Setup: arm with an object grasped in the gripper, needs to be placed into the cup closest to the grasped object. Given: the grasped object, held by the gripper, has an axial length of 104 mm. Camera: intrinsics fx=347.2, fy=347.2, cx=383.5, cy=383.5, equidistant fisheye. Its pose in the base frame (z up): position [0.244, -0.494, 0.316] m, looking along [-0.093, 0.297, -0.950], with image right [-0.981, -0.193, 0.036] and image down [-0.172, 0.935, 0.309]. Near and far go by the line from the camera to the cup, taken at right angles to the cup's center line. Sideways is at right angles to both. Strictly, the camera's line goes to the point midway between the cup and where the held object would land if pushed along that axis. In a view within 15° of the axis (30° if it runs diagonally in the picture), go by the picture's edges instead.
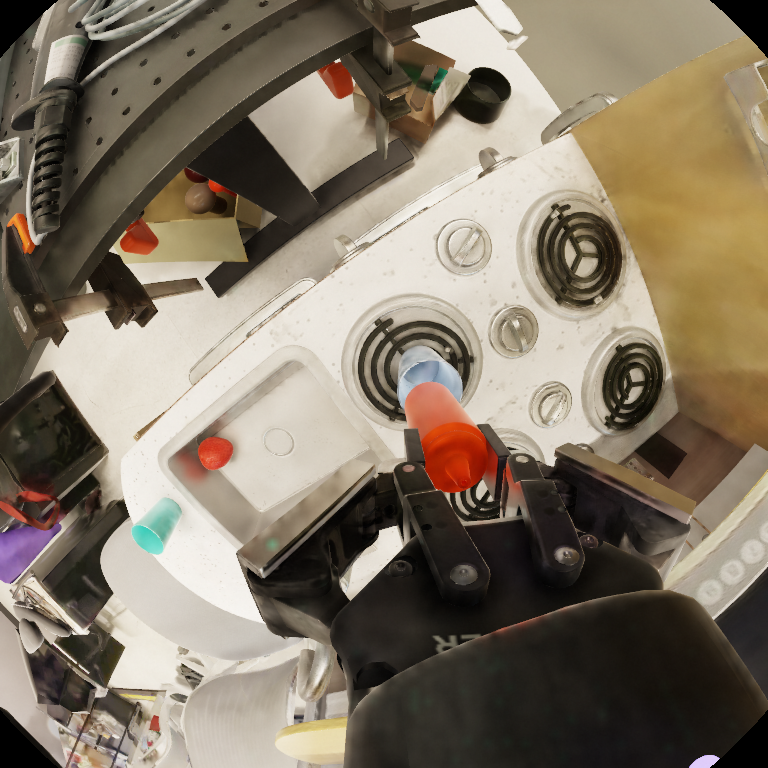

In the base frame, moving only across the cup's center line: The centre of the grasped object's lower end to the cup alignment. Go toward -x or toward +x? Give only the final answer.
-x
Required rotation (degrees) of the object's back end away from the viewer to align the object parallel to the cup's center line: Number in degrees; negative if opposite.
5.0
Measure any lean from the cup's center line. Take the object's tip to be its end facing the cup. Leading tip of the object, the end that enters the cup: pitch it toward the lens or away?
Toward the lens
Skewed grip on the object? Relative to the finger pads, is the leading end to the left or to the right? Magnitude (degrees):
0.9° left
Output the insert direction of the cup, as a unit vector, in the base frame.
[0.00, 0.00, -1.00]
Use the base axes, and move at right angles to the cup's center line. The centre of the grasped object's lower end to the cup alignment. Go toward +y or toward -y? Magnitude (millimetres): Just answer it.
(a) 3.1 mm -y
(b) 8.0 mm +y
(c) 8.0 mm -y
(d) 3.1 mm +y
a
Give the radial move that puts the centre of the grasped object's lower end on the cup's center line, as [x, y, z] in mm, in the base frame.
[-3.8, -3.1, 0.0]
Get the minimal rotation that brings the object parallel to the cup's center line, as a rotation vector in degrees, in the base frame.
[-4, -2, 0]
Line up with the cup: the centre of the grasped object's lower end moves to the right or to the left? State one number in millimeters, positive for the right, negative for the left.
4.9
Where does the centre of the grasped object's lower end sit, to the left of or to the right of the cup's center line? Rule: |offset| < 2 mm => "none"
left
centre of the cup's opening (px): (430, 391)
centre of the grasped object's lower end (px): (429, 405)
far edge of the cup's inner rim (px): (442, 417)
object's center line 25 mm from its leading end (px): (434, 417)
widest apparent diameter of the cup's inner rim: 63 px
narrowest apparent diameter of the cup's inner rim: 59 px
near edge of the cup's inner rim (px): (417, 363)
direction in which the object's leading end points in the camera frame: [-0.01, -0.23, 0.97]
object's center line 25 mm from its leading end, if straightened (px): (435, 420)
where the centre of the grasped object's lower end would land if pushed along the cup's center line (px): (424, 394)
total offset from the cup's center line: 4.9 mm
